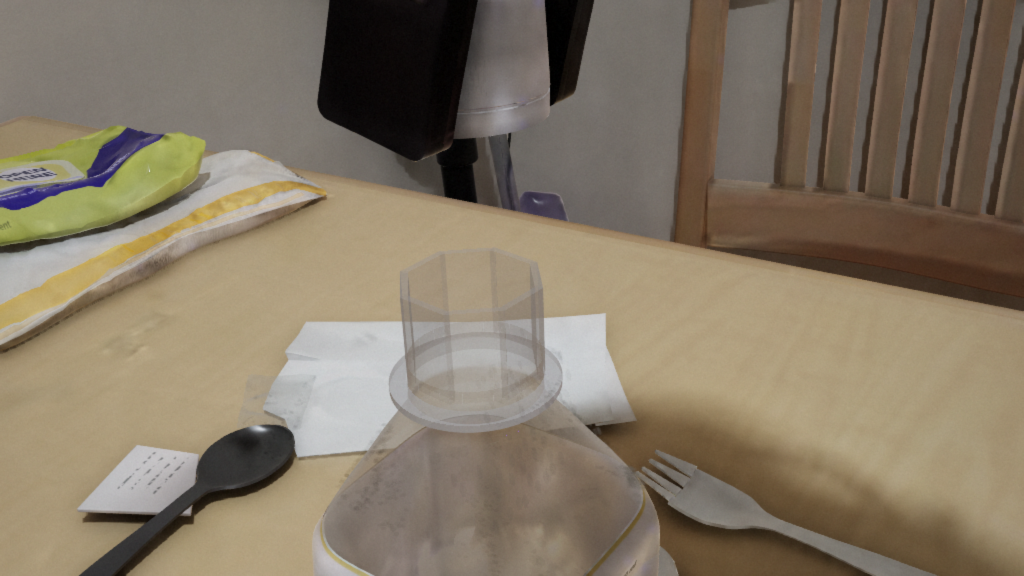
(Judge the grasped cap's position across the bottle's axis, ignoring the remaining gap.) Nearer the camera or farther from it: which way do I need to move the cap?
Nearer the camera.

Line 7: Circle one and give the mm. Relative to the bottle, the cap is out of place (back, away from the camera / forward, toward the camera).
Back, away from the camera, 3 mm

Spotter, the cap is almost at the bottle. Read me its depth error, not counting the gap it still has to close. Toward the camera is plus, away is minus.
-3 mm

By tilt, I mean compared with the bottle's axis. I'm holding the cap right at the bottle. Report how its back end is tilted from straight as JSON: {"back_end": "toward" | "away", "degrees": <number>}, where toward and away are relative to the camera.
{"back_end": "away", "degrees": 5}

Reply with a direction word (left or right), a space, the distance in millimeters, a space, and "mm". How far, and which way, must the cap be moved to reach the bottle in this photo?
right 1 mm

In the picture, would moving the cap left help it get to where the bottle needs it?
No
